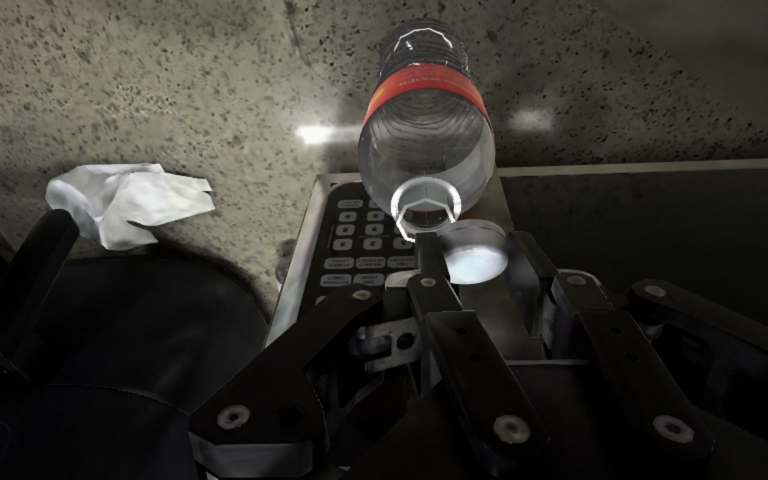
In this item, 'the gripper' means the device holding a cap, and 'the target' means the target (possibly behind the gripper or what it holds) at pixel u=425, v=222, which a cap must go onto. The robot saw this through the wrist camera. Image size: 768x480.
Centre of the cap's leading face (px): [467, 240]
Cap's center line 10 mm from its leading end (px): [470, 263]
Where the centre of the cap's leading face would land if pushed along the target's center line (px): [464, 224]
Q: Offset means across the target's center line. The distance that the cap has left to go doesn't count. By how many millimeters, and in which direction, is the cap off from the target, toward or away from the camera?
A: 2.6 mm away from the camera
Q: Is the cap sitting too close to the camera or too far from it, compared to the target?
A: Too far
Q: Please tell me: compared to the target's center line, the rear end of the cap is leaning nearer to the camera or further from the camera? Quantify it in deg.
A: Further, 17.5°
